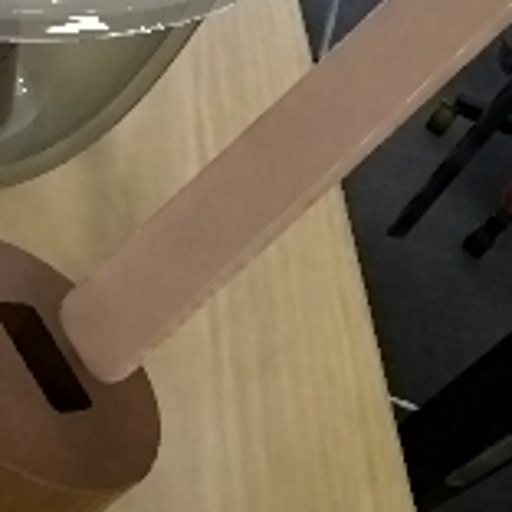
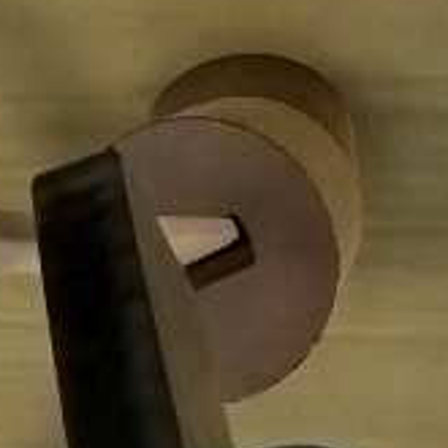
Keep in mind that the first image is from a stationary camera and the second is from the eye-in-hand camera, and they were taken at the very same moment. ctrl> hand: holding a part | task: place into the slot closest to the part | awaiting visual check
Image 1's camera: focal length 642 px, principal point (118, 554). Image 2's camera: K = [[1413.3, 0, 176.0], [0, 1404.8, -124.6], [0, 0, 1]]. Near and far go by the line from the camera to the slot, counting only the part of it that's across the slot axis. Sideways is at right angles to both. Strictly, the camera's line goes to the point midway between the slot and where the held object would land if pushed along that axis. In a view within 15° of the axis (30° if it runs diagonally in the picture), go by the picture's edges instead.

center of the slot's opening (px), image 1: (43, 356)
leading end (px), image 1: (80, 351)
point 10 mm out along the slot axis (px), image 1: (91, 298)
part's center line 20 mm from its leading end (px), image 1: (212, 229)
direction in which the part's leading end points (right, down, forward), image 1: [-0.71, 0.47, 0.52]
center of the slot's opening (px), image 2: (194, 260)
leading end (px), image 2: (200, 245)
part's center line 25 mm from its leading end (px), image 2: (151, 245)
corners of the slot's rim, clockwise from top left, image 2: (131, 258), (237, 211), (260, 262), (153, 309)
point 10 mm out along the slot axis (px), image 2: (180, 273)
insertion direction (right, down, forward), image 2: [0.20, 0.09, 0.98]
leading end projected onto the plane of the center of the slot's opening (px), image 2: (205, 241)
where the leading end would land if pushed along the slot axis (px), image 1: (62, 371)
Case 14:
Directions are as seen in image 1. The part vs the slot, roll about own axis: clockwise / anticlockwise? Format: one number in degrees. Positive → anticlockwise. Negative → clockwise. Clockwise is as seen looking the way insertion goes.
1.9
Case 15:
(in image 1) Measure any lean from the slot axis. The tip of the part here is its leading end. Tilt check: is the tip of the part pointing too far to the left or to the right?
left
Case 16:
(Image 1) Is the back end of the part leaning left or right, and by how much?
Right, 5.5°
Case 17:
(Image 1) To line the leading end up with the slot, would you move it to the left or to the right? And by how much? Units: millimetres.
3.0 mm left
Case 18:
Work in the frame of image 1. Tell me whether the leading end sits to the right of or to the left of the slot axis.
right
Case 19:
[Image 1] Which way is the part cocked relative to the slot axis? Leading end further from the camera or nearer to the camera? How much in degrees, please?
7.9 degrees nearer
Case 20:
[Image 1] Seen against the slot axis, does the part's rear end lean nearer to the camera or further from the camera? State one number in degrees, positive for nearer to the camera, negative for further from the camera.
-7.9
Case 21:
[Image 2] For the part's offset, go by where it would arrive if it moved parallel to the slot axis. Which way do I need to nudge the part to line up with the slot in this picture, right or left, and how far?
Left, 1.5 mm
